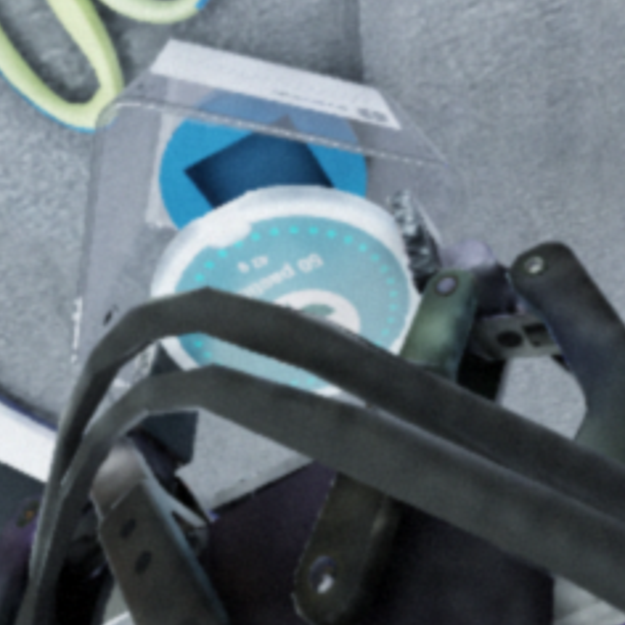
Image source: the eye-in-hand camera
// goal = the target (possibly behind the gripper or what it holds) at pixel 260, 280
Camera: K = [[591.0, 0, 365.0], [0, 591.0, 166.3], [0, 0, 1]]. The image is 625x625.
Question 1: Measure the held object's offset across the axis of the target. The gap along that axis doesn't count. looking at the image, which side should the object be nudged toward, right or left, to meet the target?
left
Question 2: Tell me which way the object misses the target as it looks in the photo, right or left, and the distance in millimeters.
Right, 9.5 millimeters
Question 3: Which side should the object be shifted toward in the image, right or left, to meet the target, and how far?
Left, 9.5 mm
